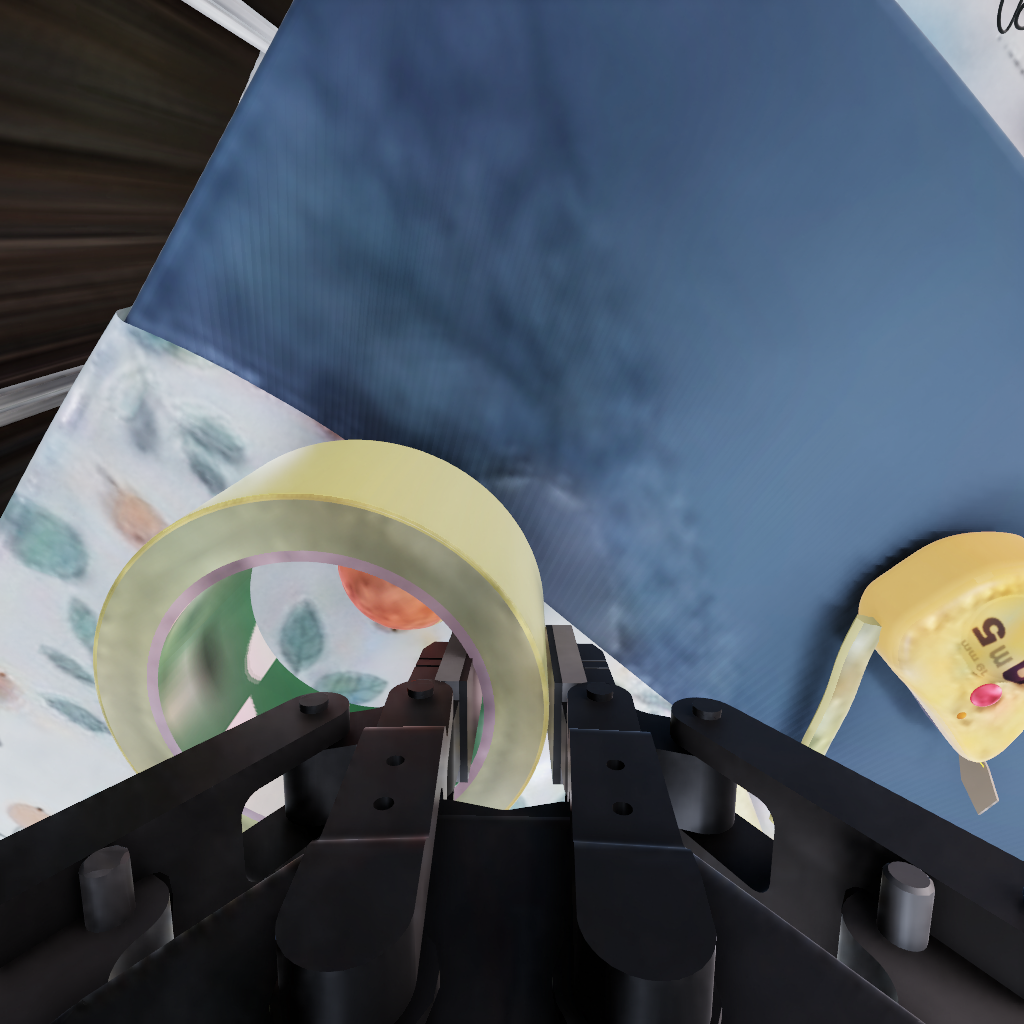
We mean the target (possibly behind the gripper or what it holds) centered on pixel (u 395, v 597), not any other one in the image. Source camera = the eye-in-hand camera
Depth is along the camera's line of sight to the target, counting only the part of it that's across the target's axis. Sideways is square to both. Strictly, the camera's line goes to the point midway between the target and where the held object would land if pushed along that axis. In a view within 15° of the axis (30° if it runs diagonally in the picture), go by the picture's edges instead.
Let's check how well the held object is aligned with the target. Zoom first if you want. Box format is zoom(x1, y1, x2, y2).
zoom(90, 290, 700, 900)
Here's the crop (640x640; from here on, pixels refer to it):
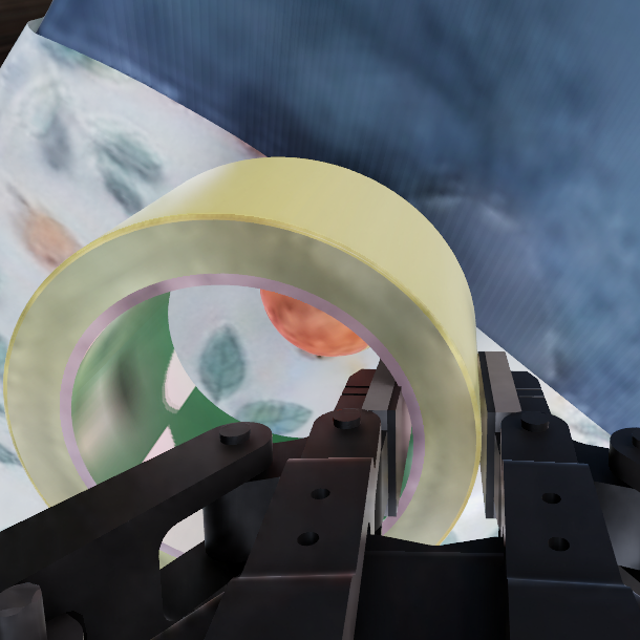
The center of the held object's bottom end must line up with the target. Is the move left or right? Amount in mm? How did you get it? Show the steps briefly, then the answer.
Leading end at x=296, y=332, target at x=320, y=322
Gap along the axis ≈ 6.5 mm
Pushed straight on, it lands at x=301, y=319
Its miss has a component of 18.4 px left
Scale that way ≈ 3.38 px/mm
Offset = 18.4 / 3.38 = 5.4 mm
Answer: 5.4 mm right
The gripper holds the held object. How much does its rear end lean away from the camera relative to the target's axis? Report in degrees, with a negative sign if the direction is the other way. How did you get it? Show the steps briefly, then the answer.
If it were straight, the held object would be seen about 37° from end-on
It's seen about 33° from end-on
Its rear end leans 37 - 33 = 4° toward the camera, so its leading end points away from the camera
Answer: -4
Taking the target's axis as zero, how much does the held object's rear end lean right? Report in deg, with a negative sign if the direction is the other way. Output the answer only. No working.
-2
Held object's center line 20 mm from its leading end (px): x=277, y=370
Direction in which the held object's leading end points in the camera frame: [0.02, -0.34, 0.94]
